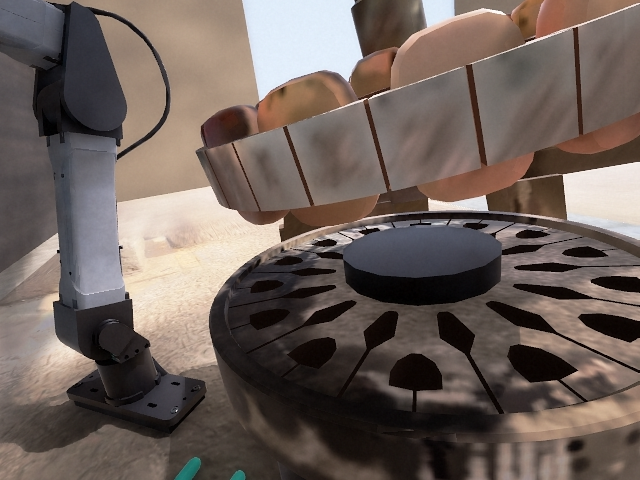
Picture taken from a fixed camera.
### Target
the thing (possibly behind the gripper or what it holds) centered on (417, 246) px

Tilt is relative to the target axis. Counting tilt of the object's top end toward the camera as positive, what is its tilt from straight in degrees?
7°

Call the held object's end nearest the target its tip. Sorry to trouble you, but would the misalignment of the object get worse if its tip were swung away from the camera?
Yes

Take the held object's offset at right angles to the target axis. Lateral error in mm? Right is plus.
1.8 mm

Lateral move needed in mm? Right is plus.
-1.8 mm

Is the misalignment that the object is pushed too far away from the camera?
No

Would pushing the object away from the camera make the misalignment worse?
No

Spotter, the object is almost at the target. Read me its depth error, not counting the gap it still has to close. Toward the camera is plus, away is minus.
+10.8 mm

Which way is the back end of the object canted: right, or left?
It's canted left.

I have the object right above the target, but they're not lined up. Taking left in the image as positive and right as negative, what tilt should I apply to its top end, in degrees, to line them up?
-9°
